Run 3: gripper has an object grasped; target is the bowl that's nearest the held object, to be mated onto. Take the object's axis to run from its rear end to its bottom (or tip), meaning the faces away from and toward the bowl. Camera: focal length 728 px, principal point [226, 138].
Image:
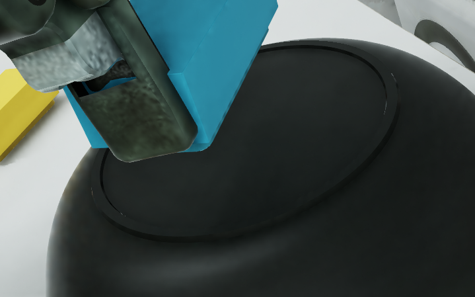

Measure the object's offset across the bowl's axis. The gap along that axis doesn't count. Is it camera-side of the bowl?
Yes.
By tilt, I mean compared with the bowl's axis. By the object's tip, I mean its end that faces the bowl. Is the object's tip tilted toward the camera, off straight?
No.
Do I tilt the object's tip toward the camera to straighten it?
Yes.
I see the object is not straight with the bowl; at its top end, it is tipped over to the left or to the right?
It is tipped to the right.
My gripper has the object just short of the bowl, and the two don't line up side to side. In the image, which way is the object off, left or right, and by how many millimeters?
Left, 6.3 mm
